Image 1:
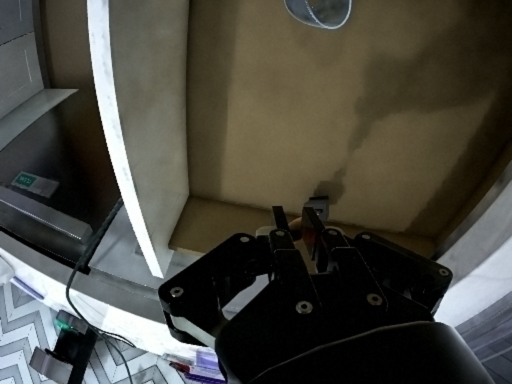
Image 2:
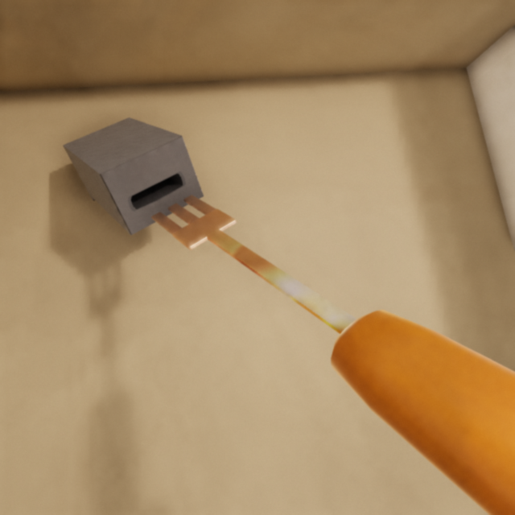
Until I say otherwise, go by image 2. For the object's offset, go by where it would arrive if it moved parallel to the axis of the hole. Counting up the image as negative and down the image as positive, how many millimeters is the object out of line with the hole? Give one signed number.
+1.5 mm
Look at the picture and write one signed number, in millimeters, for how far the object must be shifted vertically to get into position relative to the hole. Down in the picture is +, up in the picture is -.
-1.5 mm
